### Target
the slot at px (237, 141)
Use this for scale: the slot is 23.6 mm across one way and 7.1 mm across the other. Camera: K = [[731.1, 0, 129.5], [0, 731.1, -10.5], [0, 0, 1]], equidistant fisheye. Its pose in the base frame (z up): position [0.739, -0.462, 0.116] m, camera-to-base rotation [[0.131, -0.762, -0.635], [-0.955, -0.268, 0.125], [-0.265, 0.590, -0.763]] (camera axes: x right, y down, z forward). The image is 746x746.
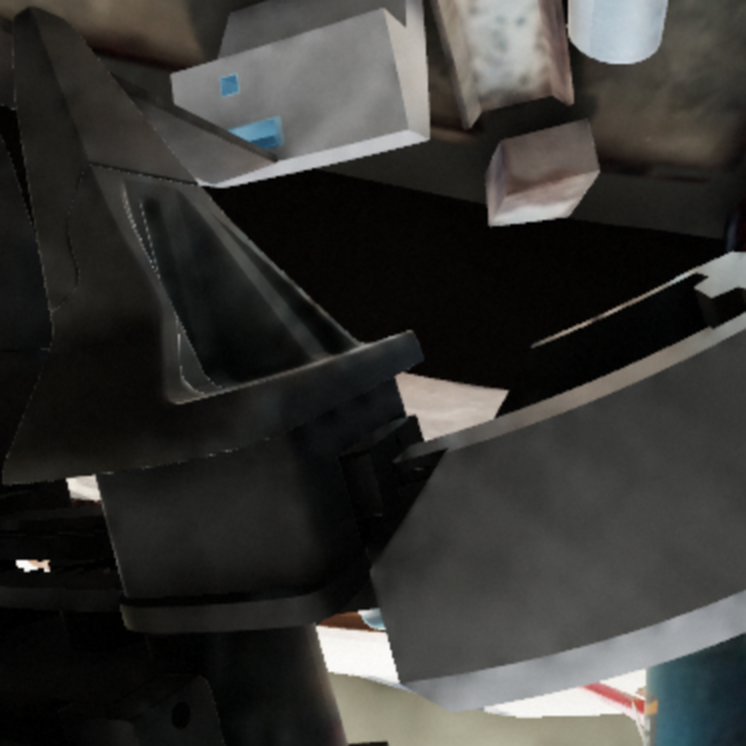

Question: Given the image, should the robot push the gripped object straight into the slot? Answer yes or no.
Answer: No. Tilt the gripped object's tail end 7° down in the image and 4° toward the camera, pivoting on its leading end. Turn it 8° clockwise, as seen from its tail end. Move the gripped object 7 mm up in the image and 6 mm away from the camera. Then guide it straight in.
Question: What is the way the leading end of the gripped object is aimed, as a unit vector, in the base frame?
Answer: [-0.66, -0.60, -0.45]
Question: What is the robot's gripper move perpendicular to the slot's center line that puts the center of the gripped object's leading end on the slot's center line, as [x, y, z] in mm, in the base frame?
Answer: [1.9, 5.5, -7.4]
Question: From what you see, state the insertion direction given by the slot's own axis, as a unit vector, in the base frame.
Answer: [-0.62, -0.54, -0.57]
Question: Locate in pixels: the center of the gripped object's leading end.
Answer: [245, 171]
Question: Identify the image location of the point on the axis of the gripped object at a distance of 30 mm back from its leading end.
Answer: [182, 143]
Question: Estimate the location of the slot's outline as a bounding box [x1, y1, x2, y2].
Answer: [198, 118, 278, 162]
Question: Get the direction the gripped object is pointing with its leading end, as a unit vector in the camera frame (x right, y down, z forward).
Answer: [0.60, 0.40, 0.69]
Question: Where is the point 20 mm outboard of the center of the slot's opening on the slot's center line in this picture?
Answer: [198, 132]
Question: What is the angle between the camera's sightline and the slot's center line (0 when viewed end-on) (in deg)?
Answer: 29°
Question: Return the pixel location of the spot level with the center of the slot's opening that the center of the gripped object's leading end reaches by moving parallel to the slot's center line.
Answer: [250, 172]
